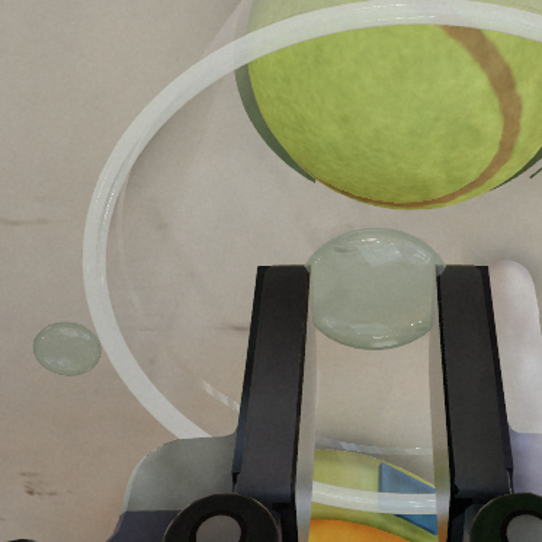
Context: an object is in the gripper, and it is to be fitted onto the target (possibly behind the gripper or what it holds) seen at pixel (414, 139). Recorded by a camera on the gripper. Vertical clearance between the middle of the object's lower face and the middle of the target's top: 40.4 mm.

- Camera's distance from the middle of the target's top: 18.9 cm
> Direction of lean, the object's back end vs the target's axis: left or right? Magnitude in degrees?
1 degree right
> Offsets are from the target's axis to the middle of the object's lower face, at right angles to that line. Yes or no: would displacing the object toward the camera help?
No
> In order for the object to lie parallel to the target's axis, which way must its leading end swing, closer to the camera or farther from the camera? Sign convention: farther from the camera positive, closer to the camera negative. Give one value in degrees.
2
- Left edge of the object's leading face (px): (303, 276)
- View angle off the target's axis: 35 degrees
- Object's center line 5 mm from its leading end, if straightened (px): (374, 299)
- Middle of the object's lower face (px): (375, 274)
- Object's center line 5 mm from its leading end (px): (375, 300)
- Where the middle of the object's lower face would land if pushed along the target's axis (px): (377, 114)
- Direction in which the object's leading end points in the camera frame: [-0.02, -0.56, 0.83]
